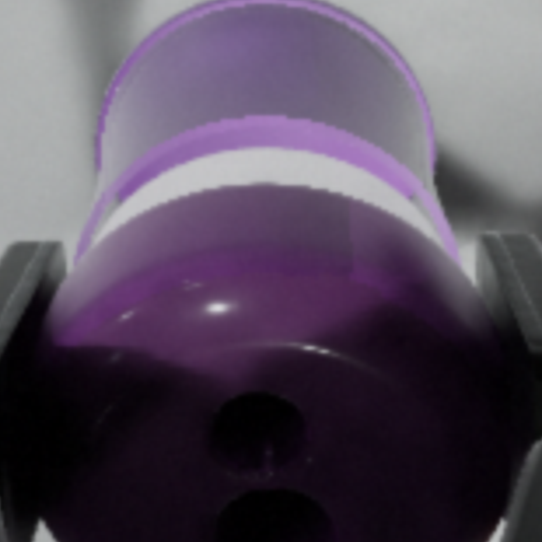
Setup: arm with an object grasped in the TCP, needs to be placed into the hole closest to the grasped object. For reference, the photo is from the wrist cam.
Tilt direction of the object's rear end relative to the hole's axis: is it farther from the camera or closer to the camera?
farther
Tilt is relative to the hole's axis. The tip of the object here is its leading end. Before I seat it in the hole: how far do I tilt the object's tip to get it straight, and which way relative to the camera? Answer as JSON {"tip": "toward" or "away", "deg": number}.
{"tip": "away", "deg": 6}
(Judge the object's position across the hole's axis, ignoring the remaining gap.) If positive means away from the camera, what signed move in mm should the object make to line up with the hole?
+2.5 mm
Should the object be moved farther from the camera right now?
Yes
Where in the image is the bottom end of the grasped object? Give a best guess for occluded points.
(267, 313)
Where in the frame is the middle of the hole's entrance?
(265, 297)
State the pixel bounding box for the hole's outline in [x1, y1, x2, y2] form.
[82, 127, 450, 452]
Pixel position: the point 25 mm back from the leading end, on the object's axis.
(266, 473)
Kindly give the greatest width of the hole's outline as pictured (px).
370 px
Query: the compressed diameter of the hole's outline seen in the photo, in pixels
324 px
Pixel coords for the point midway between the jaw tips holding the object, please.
(268, 325)
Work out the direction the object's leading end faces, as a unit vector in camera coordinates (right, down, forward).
[0.07, -0.46, 0.89]
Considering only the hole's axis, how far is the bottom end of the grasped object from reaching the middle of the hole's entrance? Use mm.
8.2 mm
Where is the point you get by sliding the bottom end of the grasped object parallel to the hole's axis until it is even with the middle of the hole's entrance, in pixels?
(266, 277)
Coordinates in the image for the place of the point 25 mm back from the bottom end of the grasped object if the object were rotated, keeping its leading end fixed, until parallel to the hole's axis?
(268, 450)
